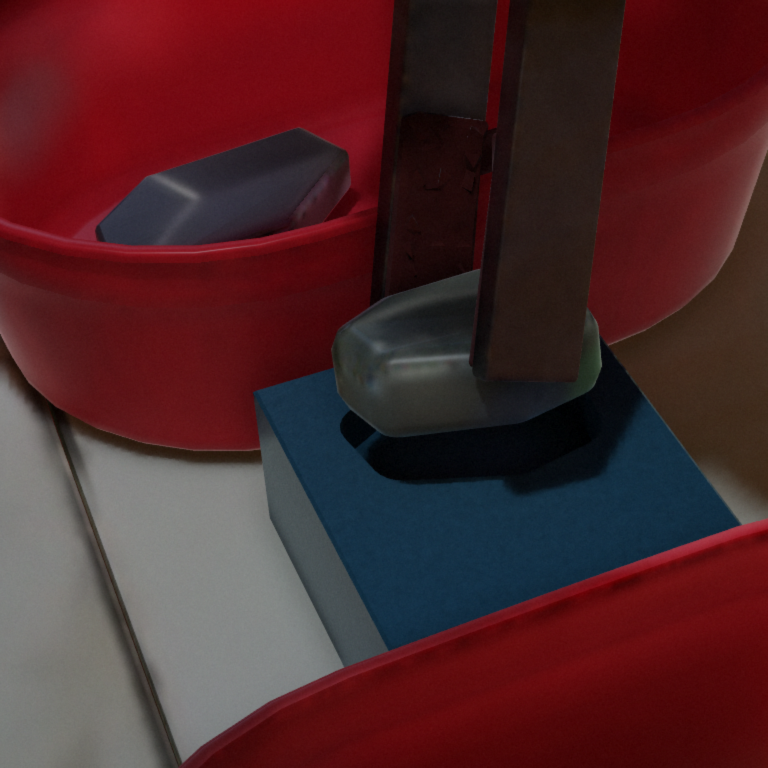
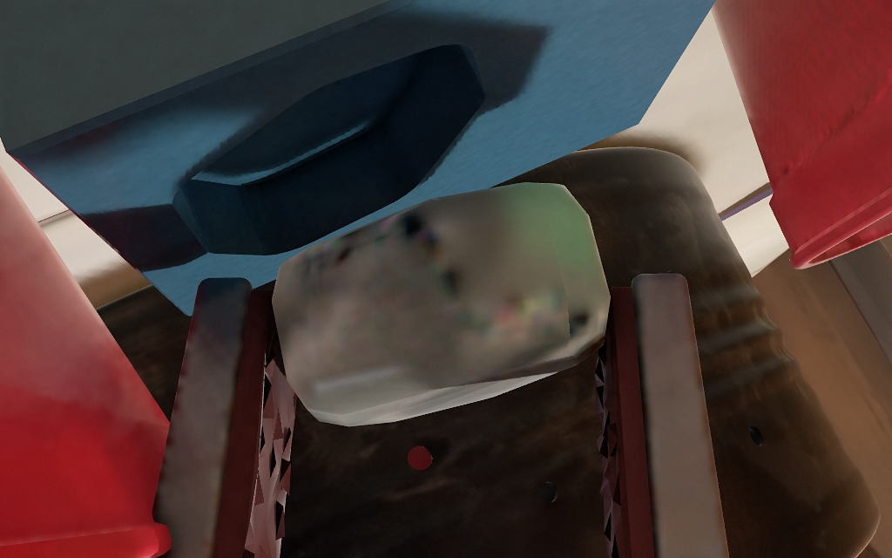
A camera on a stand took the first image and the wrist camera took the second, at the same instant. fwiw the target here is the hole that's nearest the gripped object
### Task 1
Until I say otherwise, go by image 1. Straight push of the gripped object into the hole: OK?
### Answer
Not yet. Swing the gripped object's tail end 5 degrees right and 10 degrees to the near side, pivoting on its leading end. Shift the gripped object 5.5 mm to the far side. Then guide it straight in.
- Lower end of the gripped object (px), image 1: (471, 395)
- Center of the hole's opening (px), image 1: (470, 419)
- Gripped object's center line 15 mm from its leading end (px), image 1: (461, 322)
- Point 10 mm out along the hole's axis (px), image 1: (468, 379)
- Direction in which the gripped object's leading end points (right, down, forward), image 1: [0.14, 0.85, 0.51]
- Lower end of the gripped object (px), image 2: (424, 244)
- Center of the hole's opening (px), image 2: (340, 169)
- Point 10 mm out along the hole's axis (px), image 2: (376, 250)
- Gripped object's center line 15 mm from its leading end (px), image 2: (456, 376)
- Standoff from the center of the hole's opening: 11.1 mm
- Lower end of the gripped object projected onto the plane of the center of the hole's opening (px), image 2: (384, 156)
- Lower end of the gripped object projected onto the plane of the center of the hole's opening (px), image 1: (473, 440)
